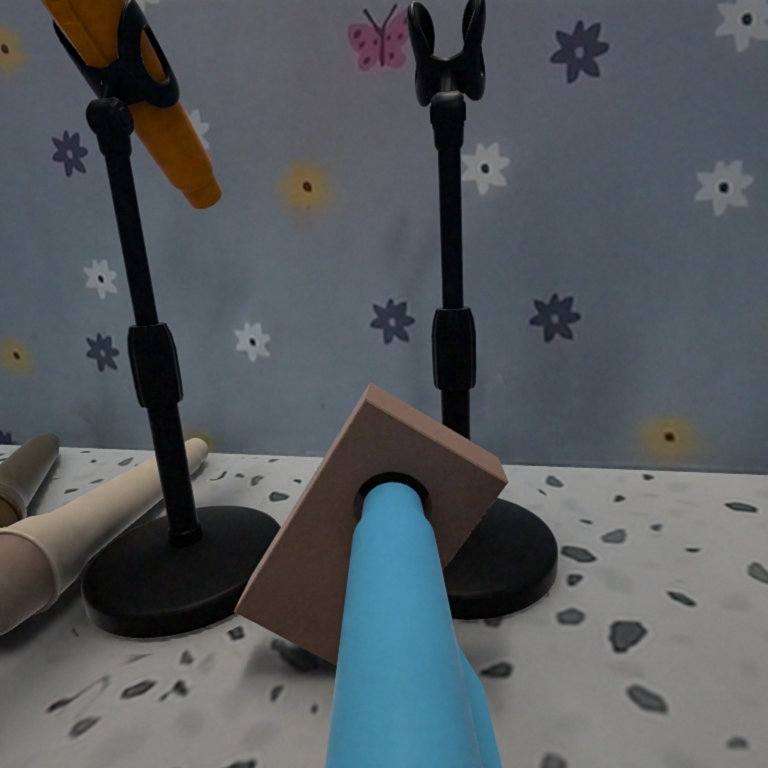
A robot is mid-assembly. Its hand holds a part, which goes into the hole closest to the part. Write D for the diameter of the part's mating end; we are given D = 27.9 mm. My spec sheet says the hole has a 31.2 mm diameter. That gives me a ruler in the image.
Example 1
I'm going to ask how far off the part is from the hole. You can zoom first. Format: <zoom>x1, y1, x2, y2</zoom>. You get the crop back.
<zoom>190, 388, 570, 768</zoom>
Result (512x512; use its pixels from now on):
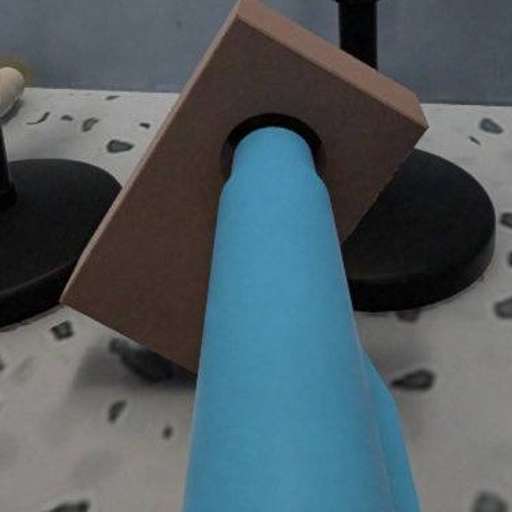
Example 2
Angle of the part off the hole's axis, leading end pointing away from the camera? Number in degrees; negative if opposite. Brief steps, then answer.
If it were straight, the part would be seen about 29° from end-on
It's seen about 34° from end-on
Its tail end leans 34 - 29 = 5° farther from the camera, so its leading end points closer to the camera
So: -5
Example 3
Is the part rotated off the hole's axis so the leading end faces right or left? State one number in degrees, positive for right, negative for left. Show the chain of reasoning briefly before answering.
Leading end at (272, 158)
50 mm back along its center line: (278, 286)
If it were straight, that would be at (265, 270)
The difference has a component of 14.1 px right
At about 4.53 px/mm, that's 14.1 / 4.53 = 3.1 mm
Its tail end leans asin(3.1 / 50) = 4° that way, so its leading end points left
So: -4
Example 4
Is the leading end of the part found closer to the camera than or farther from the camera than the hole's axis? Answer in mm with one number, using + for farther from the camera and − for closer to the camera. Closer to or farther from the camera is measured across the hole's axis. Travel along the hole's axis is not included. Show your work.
Leading end at (272, 158), hole at (273, 161)
Gap along the axis ≈ 1.2 mm
Pushed straight in, it lands at (272, 156)
Its miss has a component of 5.3 px closer to the camera
Scale that way ≈ 3.08 px/mm
Offset = 5.3 / 3.08 = 1.7 mm
So: -1.7
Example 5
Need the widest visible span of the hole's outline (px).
107
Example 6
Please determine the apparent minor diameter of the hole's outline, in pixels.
95
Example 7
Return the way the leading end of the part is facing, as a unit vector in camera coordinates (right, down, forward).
[-0.01, -0.34, 0.94]
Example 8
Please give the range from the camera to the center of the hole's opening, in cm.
20.6 cm
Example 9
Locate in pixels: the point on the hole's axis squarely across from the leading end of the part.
(273, 164)
